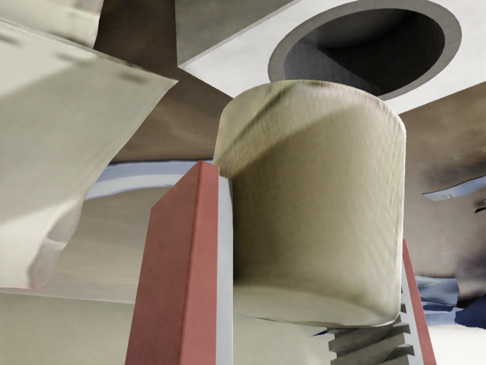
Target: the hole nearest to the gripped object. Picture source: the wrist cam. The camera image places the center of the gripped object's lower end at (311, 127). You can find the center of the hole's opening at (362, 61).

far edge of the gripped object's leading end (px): (320, 166)
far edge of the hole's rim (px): (365, 99)
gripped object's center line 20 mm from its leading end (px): (301, 218)
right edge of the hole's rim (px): (444, 44)
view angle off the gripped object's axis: 61 deg
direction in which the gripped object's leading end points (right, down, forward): [0.14, -0.92, 0.37]
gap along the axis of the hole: 22.6 mm
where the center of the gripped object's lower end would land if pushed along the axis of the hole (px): (298, 37)
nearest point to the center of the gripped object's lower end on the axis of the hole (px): (377, 145)
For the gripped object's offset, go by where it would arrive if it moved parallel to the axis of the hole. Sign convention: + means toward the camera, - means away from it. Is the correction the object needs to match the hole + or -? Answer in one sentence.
The correction is -.
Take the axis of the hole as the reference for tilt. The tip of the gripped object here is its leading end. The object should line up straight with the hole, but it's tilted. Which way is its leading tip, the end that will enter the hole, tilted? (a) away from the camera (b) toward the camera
a
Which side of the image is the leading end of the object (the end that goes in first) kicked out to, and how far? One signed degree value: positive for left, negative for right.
-12°
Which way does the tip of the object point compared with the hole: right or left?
Right
